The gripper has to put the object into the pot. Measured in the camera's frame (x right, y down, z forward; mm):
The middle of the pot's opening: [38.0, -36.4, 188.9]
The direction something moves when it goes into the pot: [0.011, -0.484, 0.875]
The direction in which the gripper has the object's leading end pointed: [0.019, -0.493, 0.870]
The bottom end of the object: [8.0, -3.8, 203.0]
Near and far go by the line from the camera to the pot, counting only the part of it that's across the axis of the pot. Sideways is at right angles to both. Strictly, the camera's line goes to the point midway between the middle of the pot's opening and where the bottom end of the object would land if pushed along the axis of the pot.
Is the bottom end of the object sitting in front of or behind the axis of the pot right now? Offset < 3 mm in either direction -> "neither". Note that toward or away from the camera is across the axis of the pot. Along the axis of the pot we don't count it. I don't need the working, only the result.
Behind
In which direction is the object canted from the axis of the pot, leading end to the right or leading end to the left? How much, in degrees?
0.6° right
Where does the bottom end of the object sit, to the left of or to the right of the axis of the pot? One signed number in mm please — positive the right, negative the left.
-38.2
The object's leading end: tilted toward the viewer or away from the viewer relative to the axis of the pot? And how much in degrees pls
0.4° toward
